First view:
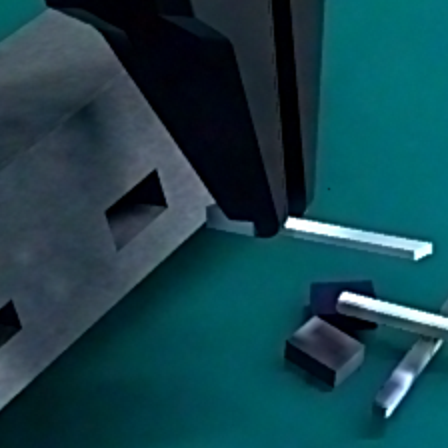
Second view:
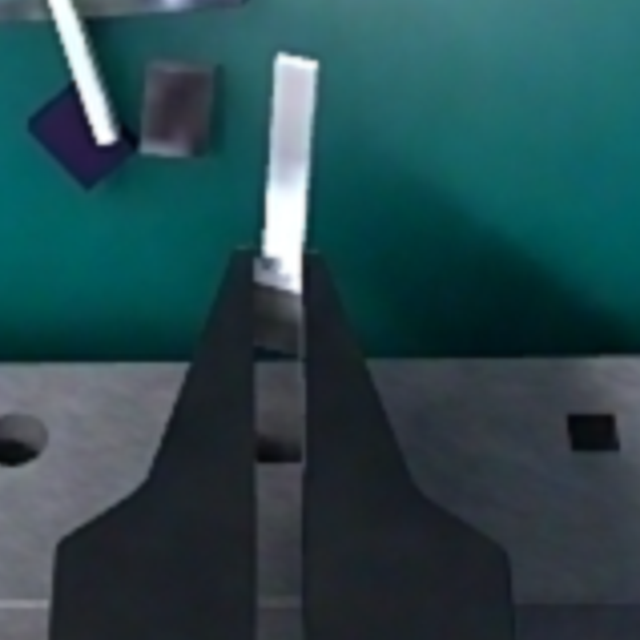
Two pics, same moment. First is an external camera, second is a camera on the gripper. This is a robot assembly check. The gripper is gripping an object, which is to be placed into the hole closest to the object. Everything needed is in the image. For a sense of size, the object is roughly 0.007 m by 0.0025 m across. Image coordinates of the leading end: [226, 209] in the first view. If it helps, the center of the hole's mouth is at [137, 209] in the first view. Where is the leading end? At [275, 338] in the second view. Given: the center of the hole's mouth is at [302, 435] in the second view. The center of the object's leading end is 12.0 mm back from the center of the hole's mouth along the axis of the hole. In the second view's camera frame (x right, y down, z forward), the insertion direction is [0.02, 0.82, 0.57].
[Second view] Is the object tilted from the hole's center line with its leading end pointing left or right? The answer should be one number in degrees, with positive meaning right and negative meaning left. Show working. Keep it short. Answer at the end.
Leading end at [275, 338]
20 mm back along its center line: [288, 151]
If it were straight, that would be at [270, 150]
The difference has a component of 18.0 px right
At about 13.49 px/mm, that's 18.0 / 13.49 = 1.3 mm
Its tail end leans asin(1.3 / 20) = 4° that way, so its leading end points left
So: -4
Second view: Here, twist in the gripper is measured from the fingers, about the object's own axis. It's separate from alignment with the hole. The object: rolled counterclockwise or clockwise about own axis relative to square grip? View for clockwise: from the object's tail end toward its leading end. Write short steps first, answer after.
Across its leading end, its midline runs from [233, 327] to [318, 348]
Square in the fingers, that would run from [231, 336] to [319, 339]
So it's rolled about 16° clockwise
So: clockwise
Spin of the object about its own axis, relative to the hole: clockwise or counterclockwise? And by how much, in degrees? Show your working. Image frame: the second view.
Across its leading end, its midline runs from [233, 327] to [318, 348]
Matched to the hole, that would run from [231, 336] to [319, 339]
So it's rolled about 16° clockwise
So: 16° clockwise
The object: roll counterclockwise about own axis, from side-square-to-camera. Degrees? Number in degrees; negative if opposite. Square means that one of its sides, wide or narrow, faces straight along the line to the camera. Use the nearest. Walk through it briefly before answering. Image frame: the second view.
Across its leading end, its midline runs from [233, 327] to [318, 348]
Square to the camera, that would run from [231, 334] to [319, 341]
So it's rolled about 13° clockwise
So: -13
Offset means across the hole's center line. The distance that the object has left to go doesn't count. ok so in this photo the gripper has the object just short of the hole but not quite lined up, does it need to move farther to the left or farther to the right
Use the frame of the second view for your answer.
farther to the right
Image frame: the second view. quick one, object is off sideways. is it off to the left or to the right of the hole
to the left
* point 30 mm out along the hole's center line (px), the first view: [346, 238]
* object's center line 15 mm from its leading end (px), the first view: [327, 227]
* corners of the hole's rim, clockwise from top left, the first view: [104, 211], [156, 167], [168, 207], [117, 252]
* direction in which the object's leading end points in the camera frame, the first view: [-0.82, -0.11, 0.56]
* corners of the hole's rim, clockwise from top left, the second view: [241, 410], [363, 408], [365, 462], [241, 463]
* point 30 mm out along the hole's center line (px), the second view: [298, 167]
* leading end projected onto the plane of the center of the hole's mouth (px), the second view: [278, 439]
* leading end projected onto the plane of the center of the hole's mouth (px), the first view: [146, 198]
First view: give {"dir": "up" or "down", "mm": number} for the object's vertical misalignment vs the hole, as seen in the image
{"dir": "up", "mm": 1.5}
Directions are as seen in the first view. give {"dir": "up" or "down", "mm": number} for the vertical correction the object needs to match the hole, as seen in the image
{"dir": "down", "mm": 1.5}
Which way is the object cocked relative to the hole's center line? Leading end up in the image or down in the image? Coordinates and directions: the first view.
up
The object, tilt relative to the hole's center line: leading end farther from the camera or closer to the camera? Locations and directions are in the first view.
farther
